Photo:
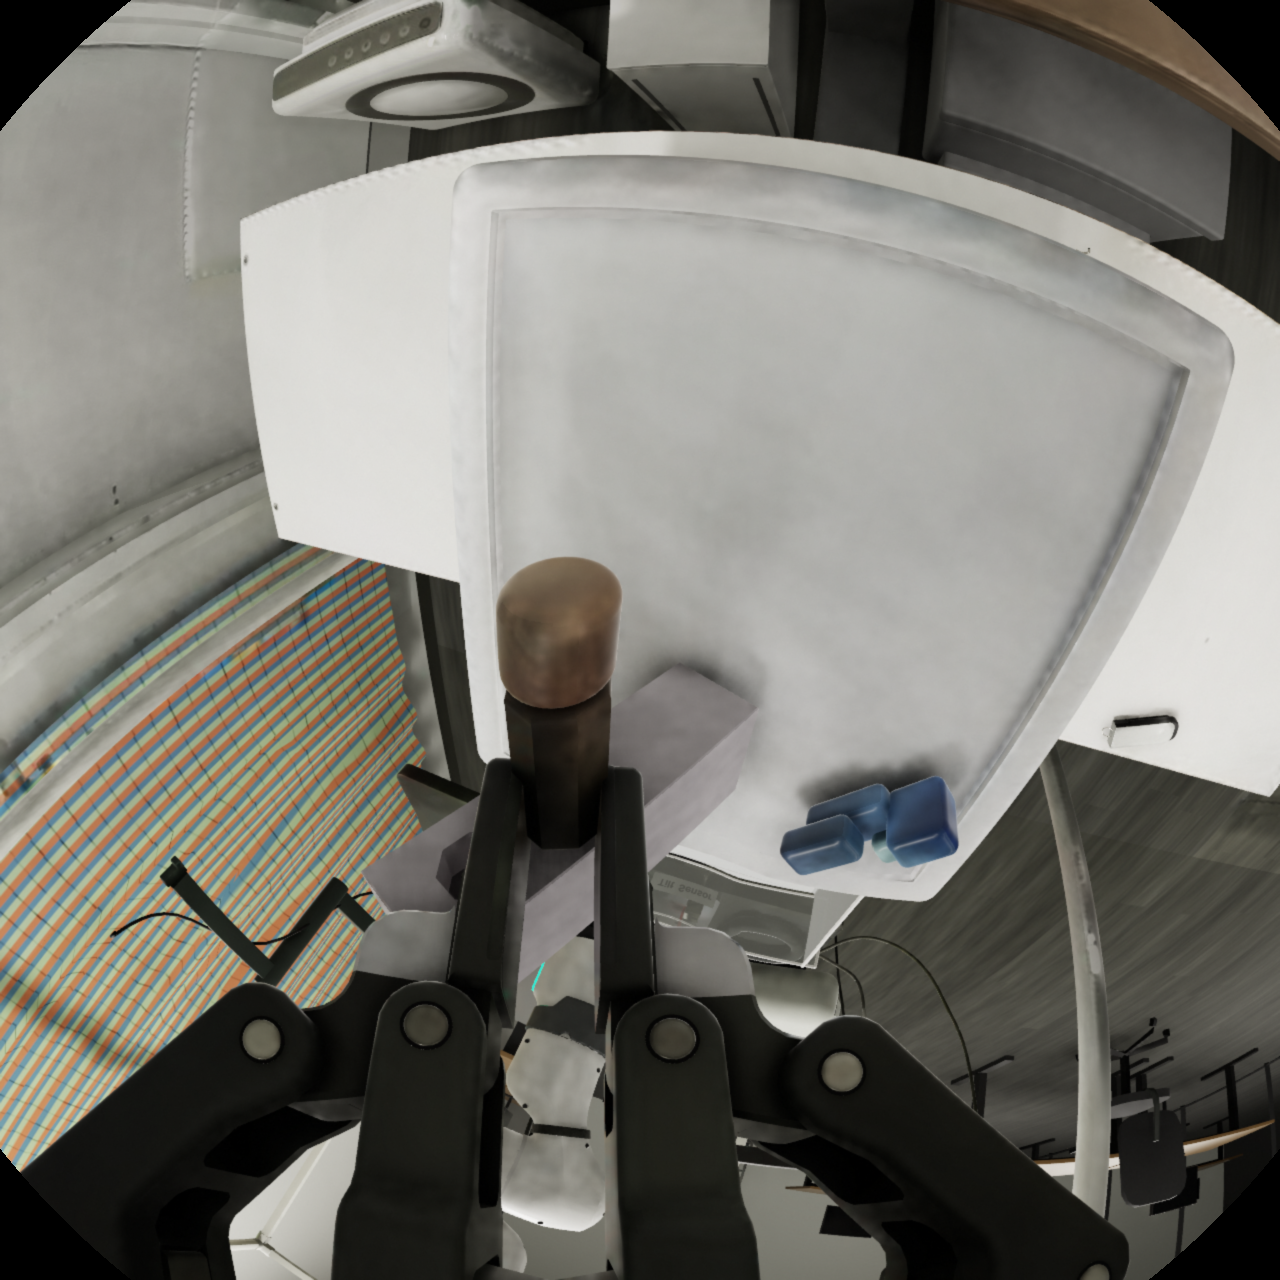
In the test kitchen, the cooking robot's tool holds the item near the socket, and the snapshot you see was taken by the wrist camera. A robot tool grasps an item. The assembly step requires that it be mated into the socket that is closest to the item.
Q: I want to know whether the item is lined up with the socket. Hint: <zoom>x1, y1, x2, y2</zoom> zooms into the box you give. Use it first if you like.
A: <zoom>280, 540, 810, 1070</zoom>
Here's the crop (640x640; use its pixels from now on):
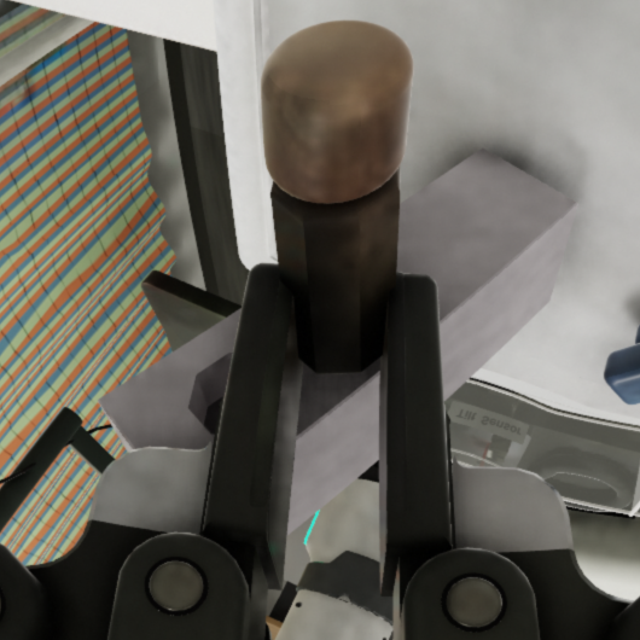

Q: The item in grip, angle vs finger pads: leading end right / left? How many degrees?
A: Right, 3 degrees

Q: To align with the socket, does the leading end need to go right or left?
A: Left

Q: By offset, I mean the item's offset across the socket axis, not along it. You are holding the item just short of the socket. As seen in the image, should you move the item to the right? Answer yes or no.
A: No

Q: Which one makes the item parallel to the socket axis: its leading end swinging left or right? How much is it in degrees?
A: Left, 1 degree
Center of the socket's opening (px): [239, 392]
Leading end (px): [342, 339]
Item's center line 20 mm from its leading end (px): [336, 243]

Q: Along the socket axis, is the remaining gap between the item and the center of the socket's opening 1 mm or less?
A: No
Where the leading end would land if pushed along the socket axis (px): [344, 381]
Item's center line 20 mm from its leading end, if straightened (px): [339, 242]
